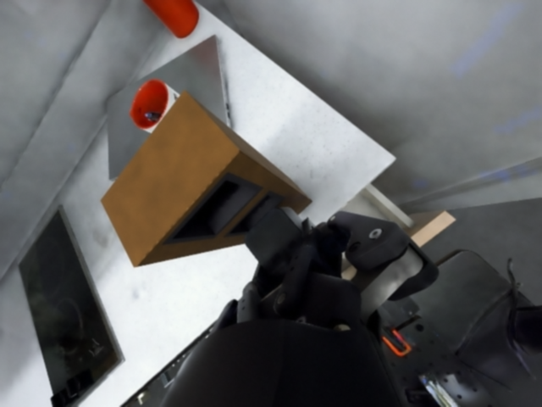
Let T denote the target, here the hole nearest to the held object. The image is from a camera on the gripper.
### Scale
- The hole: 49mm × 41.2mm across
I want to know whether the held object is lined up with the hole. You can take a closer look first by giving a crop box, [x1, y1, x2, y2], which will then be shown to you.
[200, 170, 300, 270]
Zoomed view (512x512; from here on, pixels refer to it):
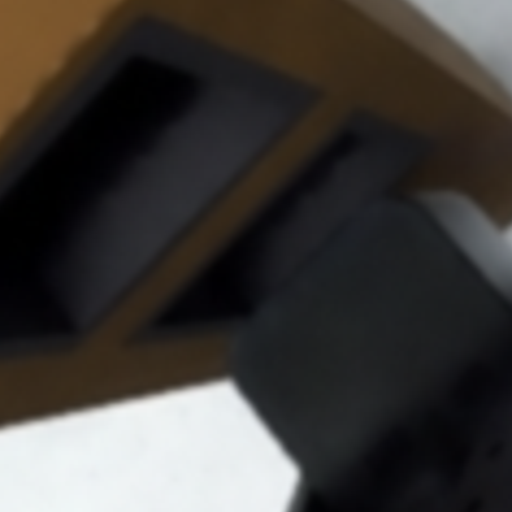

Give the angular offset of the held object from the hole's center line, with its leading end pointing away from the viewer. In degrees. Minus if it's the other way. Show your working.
If it were straight, the held object would be seen about 75° from end-on
It's seen about 79° from end-on
Its tail end leans 79 - 75 = 4° away from the viewer, so its leading end points toward the viewer
=> -4

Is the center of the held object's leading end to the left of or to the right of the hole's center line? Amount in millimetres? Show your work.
Leading end at [337, 256], hole at [294, 235]
Gap along the axis ≈ 6.5 mm
Pushed straight in, it lands at [317, 232]
Its miss has a component of 19.3 px to the right
Scale that way ≈ 5.24 px/mm
Offset = 19.3 / 5.24 = 3.7 mm
=> 3.7 mm right

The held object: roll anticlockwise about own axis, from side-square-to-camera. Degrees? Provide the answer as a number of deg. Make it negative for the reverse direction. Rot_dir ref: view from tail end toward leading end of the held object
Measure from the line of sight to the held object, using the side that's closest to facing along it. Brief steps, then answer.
Across its leading end, its midline runs from [267, 323] to [411, 186]
Square to the camera, that would run from [257, 324] to [416, 190]
So it's rolled about 18° anticlockwise
=> 18

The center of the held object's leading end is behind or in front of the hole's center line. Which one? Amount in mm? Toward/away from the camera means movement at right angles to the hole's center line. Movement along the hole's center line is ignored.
Can't tell exactly from this view: somewhere between 2.0 mm behind and 13.0 mm behind. A closer look or another angle would help.

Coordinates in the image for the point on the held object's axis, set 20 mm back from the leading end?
[404, 336]

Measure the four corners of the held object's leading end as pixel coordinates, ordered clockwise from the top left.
[220, 337], [378, 186], [438, 187], [305, 311]

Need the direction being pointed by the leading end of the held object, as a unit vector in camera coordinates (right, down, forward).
[-0.64, -0.74, 0.23]

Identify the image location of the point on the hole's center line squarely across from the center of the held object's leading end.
[315, 261]

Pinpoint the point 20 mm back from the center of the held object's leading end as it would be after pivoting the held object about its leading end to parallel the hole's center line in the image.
[403, 336]
